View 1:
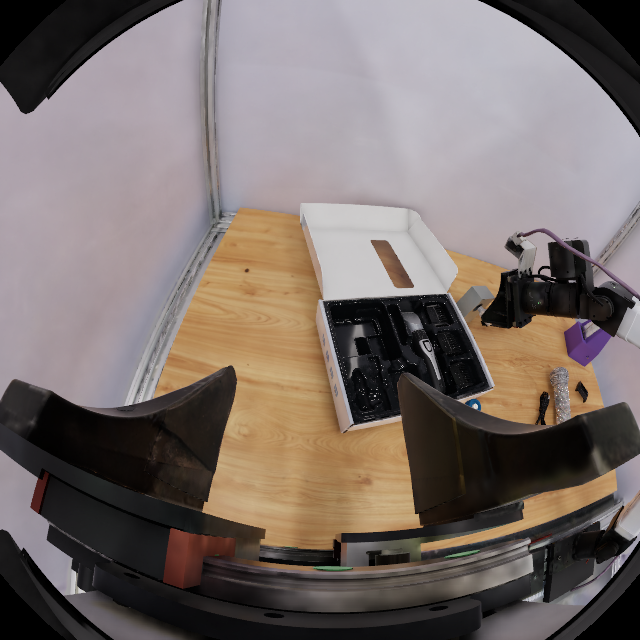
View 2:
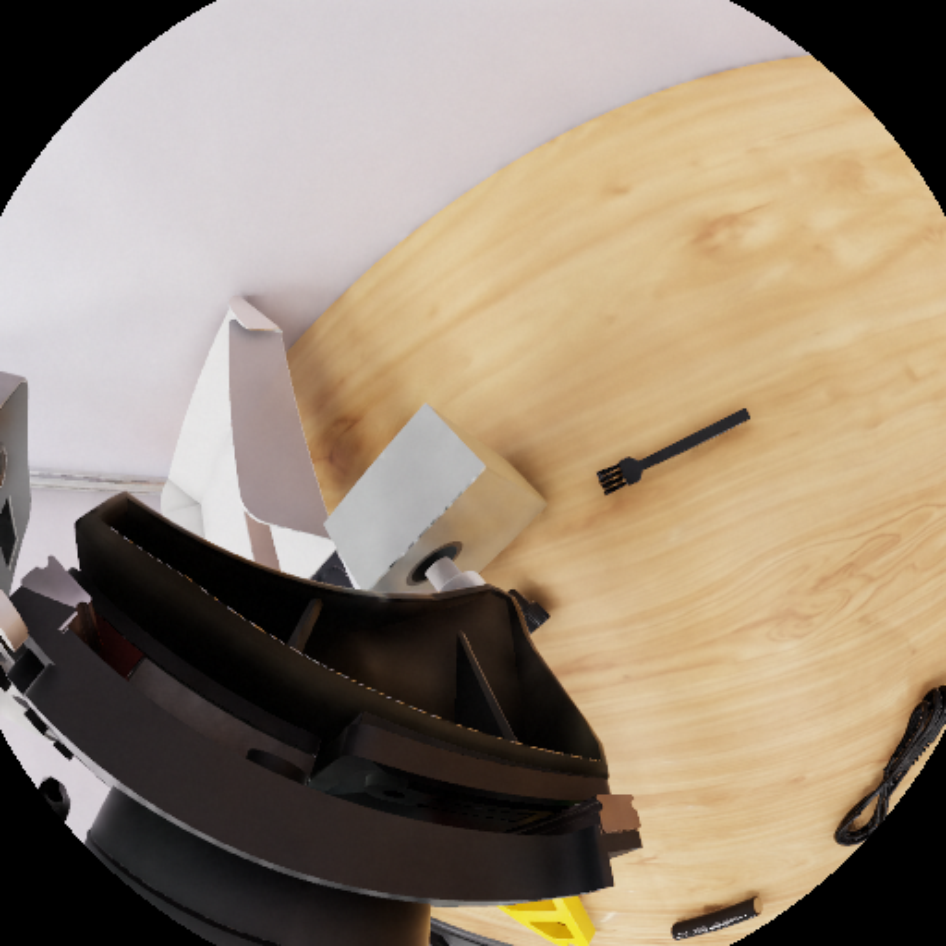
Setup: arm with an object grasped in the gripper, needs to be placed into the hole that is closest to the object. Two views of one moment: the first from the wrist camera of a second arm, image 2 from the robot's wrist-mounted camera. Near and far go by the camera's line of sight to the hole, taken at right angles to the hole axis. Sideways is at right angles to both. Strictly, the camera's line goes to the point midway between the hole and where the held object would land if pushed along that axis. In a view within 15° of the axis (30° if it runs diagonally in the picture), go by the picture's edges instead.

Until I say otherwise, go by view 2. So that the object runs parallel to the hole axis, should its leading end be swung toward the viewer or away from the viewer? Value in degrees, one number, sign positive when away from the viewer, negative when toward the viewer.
-3
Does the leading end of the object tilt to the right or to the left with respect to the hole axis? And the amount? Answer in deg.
Left, 1°
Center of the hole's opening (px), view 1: (477, 307)
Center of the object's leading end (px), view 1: (479, 307)
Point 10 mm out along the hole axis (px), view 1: (480, 311)
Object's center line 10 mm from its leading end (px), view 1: (482, 311)
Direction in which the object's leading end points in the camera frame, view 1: [-0.41, -0.76, 0.50]
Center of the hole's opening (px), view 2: (434, 564)
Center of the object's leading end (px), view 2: (437, 566)
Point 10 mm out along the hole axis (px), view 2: (449, 583)
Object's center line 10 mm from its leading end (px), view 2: (452, 585)
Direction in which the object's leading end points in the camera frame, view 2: [-0.61, -0.62, 0.49]
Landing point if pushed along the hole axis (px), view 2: (434, 562)
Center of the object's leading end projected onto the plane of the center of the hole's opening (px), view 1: (478, 306)
